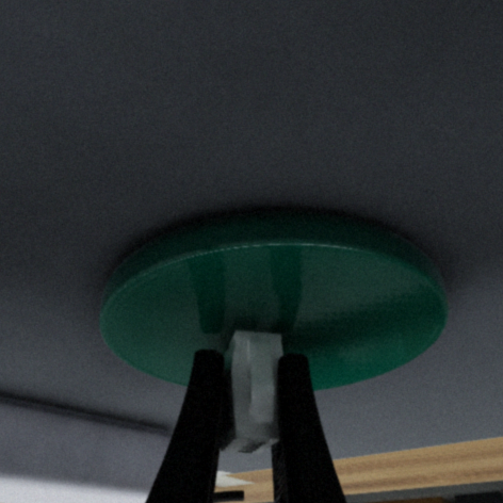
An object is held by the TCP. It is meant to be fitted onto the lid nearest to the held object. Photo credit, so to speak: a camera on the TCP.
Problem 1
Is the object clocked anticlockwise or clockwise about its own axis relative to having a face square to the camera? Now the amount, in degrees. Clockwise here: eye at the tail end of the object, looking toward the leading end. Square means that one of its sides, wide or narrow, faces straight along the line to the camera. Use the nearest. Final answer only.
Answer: 12° clockwise
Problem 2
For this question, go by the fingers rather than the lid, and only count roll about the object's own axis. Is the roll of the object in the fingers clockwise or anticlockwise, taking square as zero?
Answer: clockwise
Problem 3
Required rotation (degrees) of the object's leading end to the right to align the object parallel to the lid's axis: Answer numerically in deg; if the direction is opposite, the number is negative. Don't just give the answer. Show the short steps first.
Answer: Leading end at (249, 347)
20 mm back along its center line: (251, 428)
If it were straight, that would be at (250, 426)
The difference has a component of 0.0 px to the right
At about 4.25 px/mm, that's 0.0 / 4.25 = 0.0 mm
Its tail end leans asin(0.0 / 20) = 0° that way
Answer: 0
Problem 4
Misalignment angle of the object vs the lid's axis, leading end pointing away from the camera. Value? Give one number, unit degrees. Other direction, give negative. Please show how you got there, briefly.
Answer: If it were straight, the object would be seen about 66° from end-on
It's seen about 71° from end-on
Its tail end leans 71 - 66 = 5° further from the camera, so its leading end points nearer to the camera
Answer: -5
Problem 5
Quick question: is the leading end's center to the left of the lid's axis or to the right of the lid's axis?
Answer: left
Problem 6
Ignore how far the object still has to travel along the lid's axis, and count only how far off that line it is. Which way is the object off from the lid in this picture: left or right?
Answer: left
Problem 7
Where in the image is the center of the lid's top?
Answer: (271, 340)
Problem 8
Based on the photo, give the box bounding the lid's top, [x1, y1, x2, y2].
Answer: [98, 241, 449, 395]
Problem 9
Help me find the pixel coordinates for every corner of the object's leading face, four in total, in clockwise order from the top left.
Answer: (235, 329), (282, 332), (260, 362), (220, 360)
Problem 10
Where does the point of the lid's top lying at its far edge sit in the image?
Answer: (270, 395)
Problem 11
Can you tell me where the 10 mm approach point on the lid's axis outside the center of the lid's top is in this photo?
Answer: (273, 378)
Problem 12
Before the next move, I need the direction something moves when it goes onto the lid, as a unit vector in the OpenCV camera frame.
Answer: [-0.01, -0.84, 0.55]
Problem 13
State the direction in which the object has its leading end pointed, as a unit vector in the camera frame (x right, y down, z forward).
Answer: [-0.01, -0.88, 0.48]
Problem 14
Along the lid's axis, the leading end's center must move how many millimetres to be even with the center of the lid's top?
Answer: 1.4 mm
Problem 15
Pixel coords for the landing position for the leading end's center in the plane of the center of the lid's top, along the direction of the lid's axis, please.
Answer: (249, 342)
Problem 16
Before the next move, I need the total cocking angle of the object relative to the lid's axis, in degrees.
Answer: 5
